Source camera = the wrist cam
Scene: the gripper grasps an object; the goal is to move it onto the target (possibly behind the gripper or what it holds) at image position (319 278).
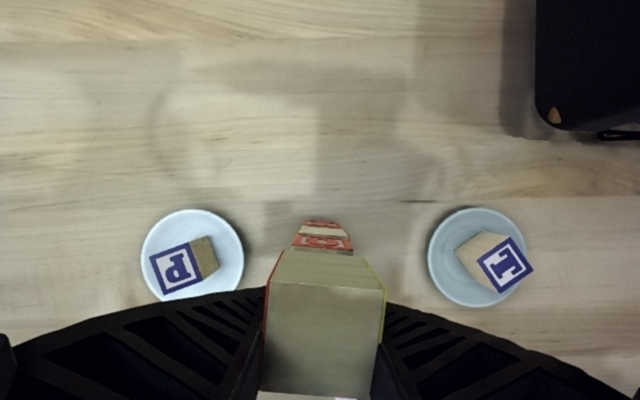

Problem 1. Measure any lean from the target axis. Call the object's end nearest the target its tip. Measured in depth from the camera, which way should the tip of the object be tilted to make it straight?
Away from the camera

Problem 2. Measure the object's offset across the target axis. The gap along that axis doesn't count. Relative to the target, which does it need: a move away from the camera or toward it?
away
